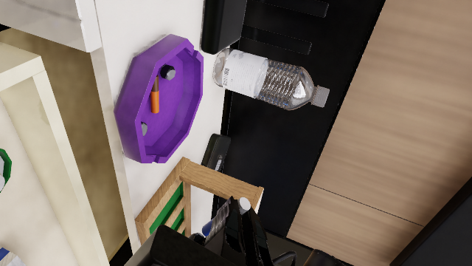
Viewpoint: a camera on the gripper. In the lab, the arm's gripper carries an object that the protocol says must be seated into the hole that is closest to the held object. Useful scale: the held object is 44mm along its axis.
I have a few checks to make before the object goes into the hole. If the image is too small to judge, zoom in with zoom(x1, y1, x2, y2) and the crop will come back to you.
zoom(150, 166, 250, 266)
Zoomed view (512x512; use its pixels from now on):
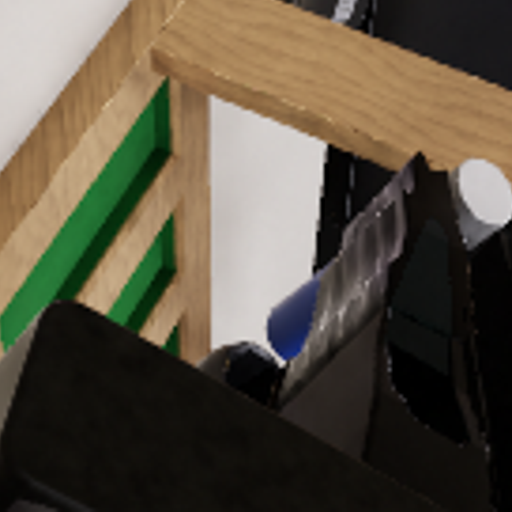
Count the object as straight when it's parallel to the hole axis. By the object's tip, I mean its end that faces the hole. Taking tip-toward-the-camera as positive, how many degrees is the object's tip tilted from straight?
-9 degrees
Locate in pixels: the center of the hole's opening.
(256, 383)
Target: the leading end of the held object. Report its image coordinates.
(289, 335)
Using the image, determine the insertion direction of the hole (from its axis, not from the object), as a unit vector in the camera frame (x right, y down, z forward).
[-0.69, 0.58, 0.43]
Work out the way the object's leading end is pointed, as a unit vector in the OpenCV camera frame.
[-0.60, 0.58, 0.56]
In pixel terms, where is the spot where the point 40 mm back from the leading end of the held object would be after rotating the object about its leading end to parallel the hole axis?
(496, 193)
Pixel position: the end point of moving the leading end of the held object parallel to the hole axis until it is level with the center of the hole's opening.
(243, 367)
